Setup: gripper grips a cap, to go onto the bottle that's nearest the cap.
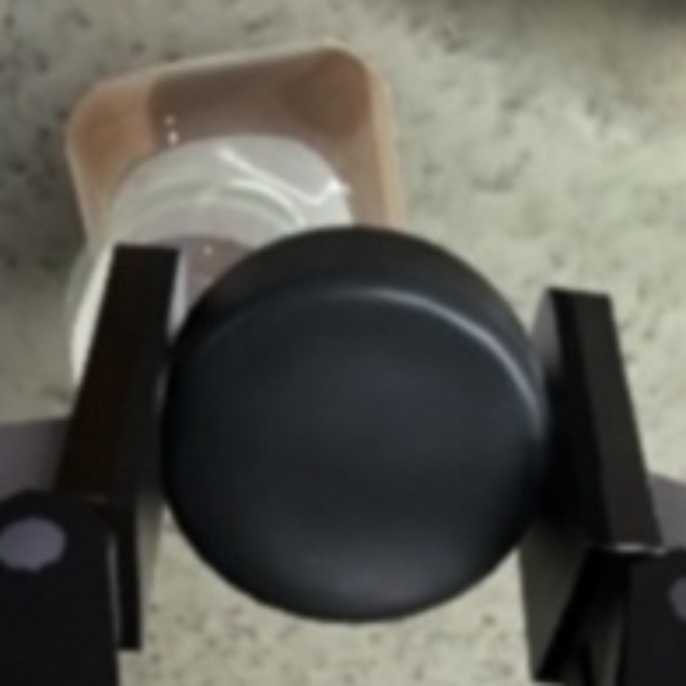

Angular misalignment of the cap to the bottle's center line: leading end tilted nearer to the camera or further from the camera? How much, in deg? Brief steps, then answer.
Leading end at [350, 401]
10 mm back along its center line: [353, 441]
If it were straight, that would be at [353, 432]
The difference has a component of 9.4 px further from the camera
At about 9.4 px/mm, that's 9.4 / 9.4 = 1.0 mm
Its back end leans asin(1.0 / 10) = 6° that way, so its leading end points nearer to the camera
Answer: nearer, 6°
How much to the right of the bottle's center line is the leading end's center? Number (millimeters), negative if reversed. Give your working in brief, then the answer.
Leading end at [350, 401], bottle at [200, 363]
Gap along the axis ≈ 14.7 mm
Pushed straight on, it lands at [347, 363]
Its miss has a component of 146.3 px to the right
Scale that way ≈ 8.35 px/mm
Offset = 146.3 / 8.35 = 17.5 mm
Answer: 17.5
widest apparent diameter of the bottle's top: 261 px
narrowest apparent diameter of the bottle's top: 242 px
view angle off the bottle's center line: 17°
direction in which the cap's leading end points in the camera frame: [-0.03, -0.43, 0.90]
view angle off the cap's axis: 24°
